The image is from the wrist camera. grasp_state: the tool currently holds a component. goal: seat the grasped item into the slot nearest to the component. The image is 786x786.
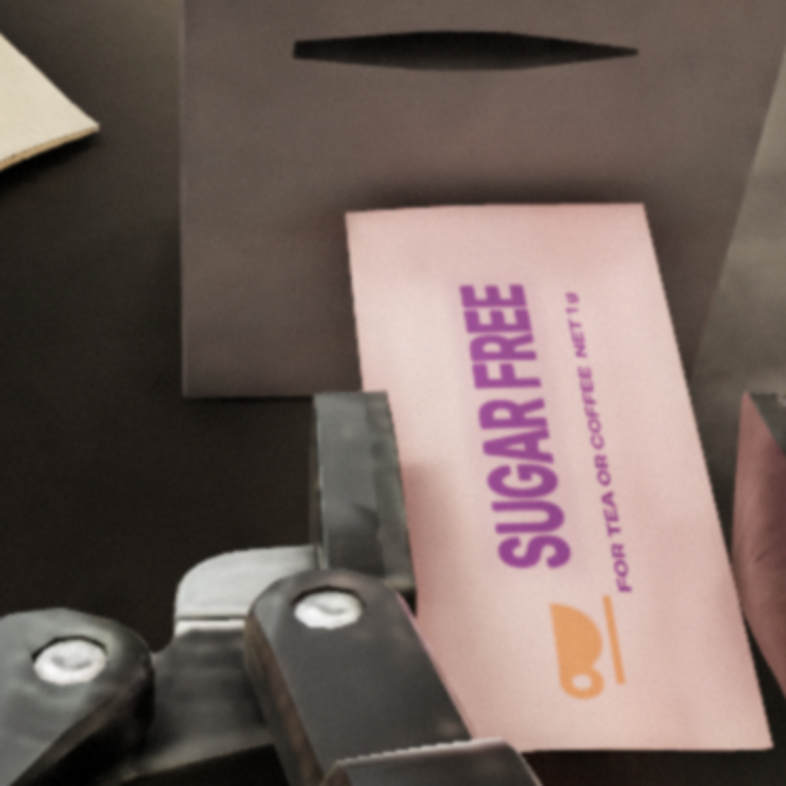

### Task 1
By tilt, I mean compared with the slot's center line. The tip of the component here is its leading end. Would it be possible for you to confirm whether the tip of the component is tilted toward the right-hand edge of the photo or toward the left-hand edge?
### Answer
It is tilted toward the right-hand edge.
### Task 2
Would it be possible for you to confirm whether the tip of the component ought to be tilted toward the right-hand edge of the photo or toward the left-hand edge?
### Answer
It ought to be tilted toward the left-hand edge.
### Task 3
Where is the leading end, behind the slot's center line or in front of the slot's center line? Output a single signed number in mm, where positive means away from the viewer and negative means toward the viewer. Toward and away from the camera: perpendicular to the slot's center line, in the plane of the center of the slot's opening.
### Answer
22.3
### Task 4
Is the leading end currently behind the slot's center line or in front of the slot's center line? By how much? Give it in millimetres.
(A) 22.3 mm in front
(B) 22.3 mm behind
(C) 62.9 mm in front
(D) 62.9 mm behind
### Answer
B
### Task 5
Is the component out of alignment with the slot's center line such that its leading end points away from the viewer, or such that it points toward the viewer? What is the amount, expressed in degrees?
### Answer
9 degrees toward
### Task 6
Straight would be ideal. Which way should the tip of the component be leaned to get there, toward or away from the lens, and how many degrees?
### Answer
Away from the lens, 9°
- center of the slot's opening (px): (466, 51)
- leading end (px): (494, 206)
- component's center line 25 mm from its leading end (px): (525, 395)
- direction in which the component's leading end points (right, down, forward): [-0.04, -0.74, 0.67]
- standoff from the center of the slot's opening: 2.1 mm
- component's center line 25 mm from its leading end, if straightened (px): (529, 374)
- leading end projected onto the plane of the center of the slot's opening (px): (491, 193)
